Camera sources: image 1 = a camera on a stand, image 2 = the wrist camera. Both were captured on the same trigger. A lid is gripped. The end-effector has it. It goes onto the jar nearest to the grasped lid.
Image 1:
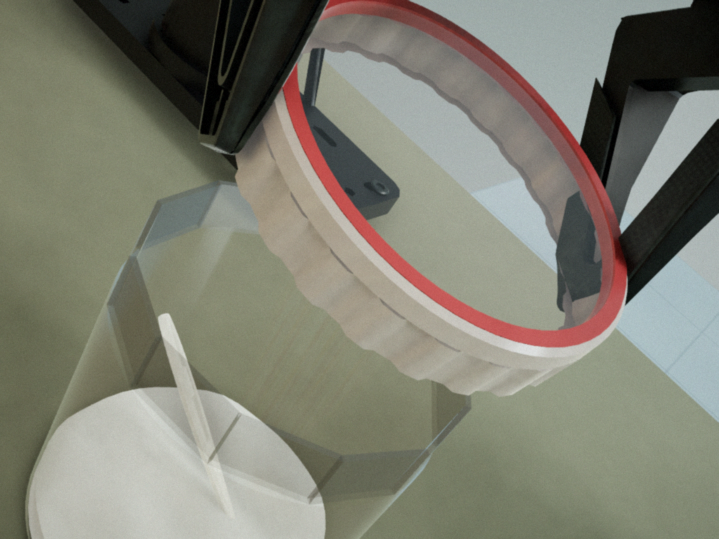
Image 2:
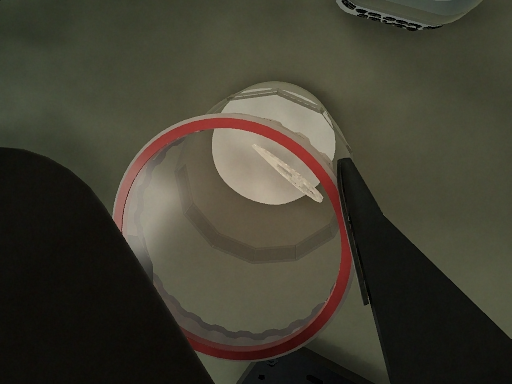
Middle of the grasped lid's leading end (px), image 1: (419, 201)
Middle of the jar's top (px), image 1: (314, 304)
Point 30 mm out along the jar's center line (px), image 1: (384, 199)
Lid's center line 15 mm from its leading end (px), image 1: (466, 156)
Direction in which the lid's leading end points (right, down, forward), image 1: [-0.56, 0.52, 0.65]
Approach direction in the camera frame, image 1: [-0.47, 0.70, 0.53]
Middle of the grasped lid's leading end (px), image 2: (237, 232)
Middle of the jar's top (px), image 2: (263, 184)
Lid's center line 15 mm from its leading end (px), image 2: (224, 243)
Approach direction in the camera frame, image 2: [0.10, -0.33, 0.94]
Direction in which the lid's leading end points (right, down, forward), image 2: [0.25, -0.16, 0.96]
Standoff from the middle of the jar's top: 28.8 mm
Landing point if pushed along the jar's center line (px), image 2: (246, 204)
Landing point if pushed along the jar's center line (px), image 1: (353, 297)

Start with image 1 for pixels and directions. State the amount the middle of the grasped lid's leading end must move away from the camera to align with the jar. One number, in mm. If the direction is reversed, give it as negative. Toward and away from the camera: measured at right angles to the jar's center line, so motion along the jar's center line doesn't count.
-10.2

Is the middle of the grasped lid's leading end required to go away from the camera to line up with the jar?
No

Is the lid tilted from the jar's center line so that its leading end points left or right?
Left

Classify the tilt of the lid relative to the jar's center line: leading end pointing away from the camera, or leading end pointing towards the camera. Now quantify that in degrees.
Away, 8.7°

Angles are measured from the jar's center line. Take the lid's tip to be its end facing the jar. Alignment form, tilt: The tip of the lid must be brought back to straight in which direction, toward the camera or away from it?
The tip must be brought back 8.7° toward the camera.

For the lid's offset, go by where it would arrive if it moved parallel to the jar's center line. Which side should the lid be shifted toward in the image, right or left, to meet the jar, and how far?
Left, 6.1 mm

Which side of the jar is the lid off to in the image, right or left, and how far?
Right, 6.1 mm
